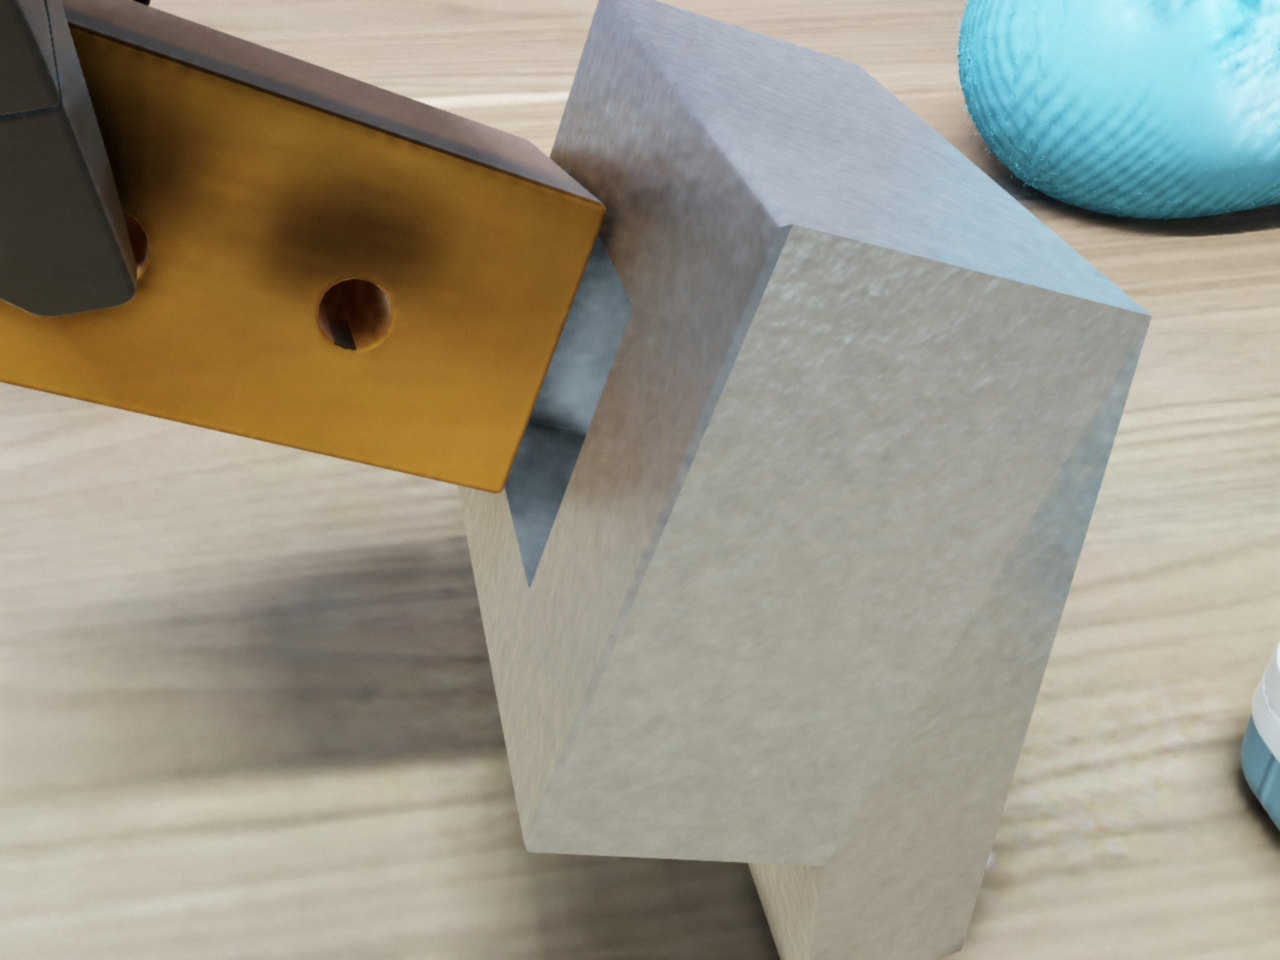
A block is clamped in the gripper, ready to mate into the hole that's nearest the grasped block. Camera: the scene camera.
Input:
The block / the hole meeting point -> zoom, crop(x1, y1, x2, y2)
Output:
crop(100, 0, 870, 770)
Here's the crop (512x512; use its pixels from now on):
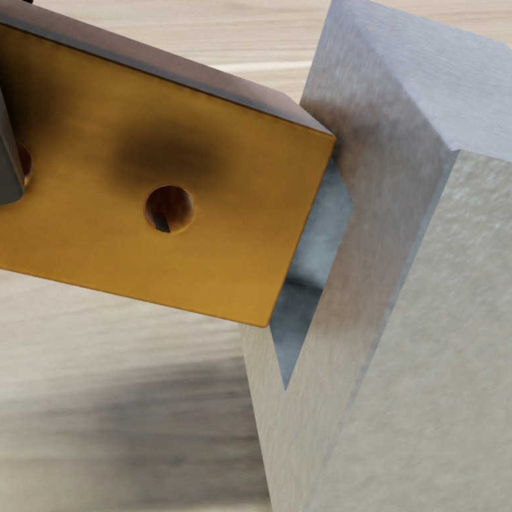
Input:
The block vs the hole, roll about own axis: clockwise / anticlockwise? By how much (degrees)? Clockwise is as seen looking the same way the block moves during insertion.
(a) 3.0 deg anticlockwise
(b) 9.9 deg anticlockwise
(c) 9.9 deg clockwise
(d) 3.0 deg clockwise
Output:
b
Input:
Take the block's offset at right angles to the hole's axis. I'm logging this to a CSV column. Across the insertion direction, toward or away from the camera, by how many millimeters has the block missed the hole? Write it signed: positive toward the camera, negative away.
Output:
-10
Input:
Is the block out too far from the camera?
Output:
Yes
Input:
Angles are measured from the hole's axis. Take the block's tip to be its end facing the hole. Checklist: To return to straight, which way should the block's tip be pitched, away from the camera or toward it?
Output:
The tip should be pitched 3.0° toward the camera.
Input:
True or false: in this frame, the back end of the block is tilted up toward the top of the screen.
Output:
True
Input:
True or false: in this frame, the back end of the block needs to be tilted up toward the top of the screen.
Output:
False
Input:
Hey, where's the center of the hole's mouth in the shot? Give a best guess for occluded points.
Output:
[298, 246]
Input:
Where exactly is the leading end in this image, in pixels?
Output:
[278, 204]
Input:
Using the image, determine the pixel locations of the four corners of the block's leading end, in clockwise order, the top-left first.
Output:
[287, 93], [339, 137], [267, 330], [231, 255]
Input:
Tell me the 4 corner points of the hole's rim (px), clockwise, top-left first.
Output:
[310, 112], [354, 204], [285, 392], [257, 277]
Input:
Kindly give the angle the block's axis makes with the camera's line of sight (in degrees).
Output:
72.6 deg
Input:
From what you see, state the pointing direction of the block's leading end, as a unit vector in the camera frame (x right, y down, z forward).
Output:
[0.88, 0.21, 0.42]
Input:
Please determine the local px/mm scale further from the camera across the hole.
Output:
1.4
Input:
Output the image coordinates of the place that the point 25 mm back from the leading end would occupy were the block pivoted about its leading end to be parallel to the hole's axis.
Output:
[156, 178]
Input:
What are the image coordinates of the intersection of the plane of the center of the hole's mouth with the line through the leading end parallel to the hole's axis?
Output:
[291, 207]
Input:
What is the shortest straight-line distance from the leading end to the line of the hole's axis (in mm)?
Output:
13 mm
